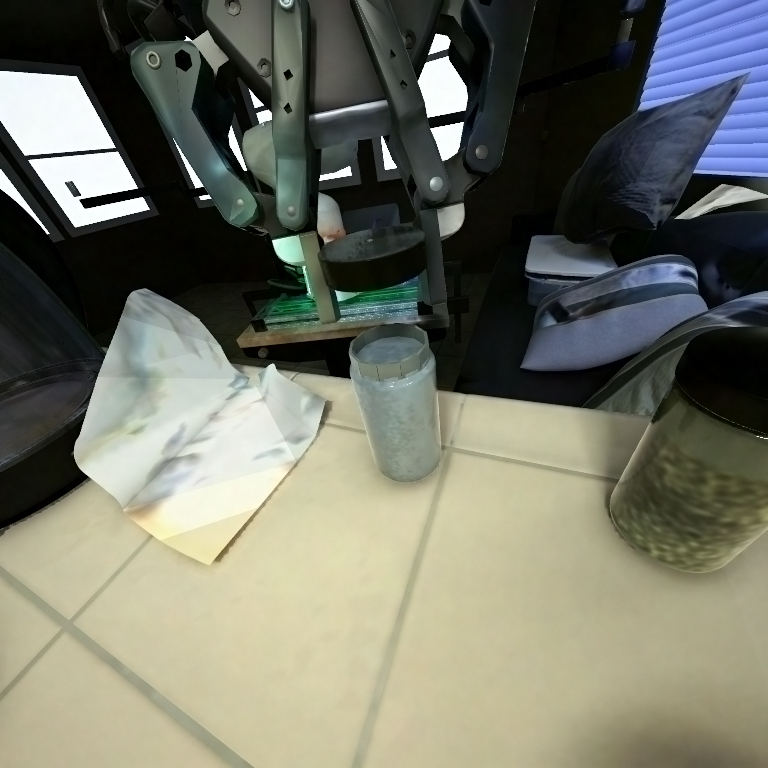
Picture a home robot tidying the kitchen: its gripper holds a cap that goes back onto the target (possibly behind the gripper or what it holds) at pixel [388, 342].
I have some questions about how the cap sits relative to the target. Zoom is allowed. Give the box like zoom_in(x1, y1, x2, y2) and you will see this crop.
zoom_in(280, 220, 470, 410)
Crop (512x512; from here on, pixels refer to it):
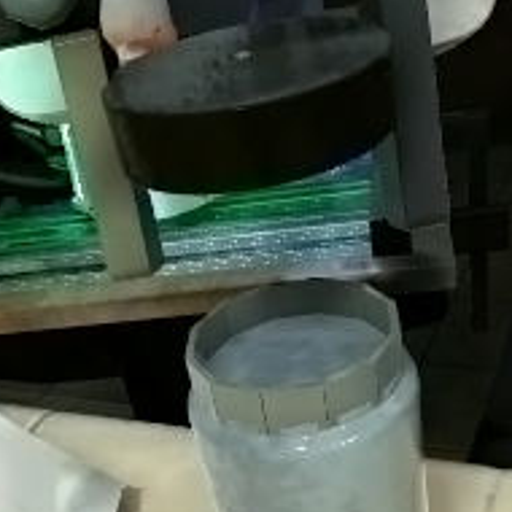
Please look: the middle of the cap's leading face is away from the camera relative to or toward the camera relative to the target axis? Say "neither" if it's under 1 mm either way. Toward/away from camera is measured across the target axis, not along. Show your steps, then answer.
Lower end at [257, 137], target at [291, 329]
Gap along the axis ≈ 31.4 mm
Pushed straight on, it lands at [287, 310]
Its miss has a component of 19.6 px away from the camera
Scale that way ≈ 2.76 px/mm
Offset = 19.6 / 2.76 = 7.1 mm
Answer: away
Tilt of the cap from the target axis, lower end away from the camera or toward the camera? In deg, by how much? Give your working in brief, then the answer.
If it were straight, the cap would be seen about 73° from end-on
It's seen about 72° from end-on
Its rear end leans 73 - 72 = 1° toward the camera, so its lower end points away from the camera
Answer: away, 1°
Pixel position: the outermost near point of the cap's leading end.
[266, 189]
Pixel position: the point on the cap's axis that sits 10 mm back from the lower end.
[245, 72]
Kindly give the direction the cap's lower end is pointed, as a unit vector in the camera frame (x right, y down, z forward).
[0.17, 0.77, 0.62]
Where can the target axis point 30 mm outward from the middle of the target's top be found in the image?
[262, 160]
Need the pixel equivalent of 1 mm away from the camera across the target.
2.9
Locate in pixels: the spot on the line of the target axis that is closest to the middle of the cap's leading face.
[261, 152]
